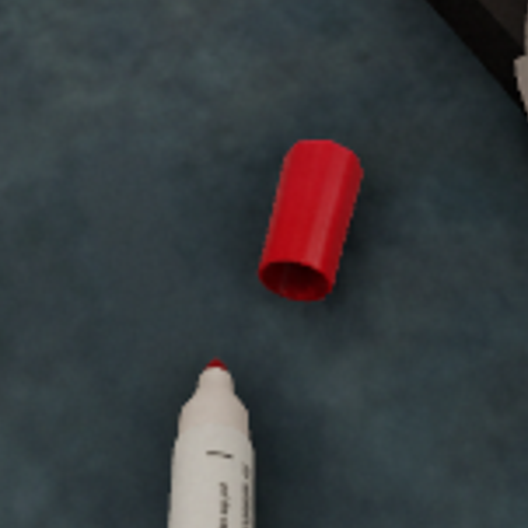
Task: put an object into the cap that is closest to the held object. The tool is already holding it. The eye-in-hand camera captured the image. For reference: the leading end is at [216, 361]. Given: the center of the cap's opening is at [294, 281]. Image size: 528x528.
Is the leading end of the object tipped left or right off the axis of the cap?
left
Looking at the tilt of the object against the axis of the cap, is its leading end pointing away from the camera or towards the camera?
away
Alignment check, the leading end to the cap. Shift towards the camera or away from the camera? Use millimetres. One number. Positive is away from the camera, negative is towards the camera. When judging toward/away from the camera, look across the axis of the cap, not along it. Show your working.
Leading end at [216, 361], cap at [294, 281]
Gap along the axis ≈ 19.0 mm
Pushed straight in, it lands at [237, 283]
Its miss has a component of 16.9 px away from the camera
Scale that way ≈ 2.59 px/mm
Offset = 16.9 / 2.59 = 6.5 mm
Answer: -6.5
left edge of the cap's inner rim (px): [262, 272]
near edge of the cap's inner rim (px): [300, 263]
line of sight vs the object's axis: 40°
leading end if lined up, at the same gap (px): [275, 360]
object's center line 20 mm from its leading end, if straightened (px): [192, 450]
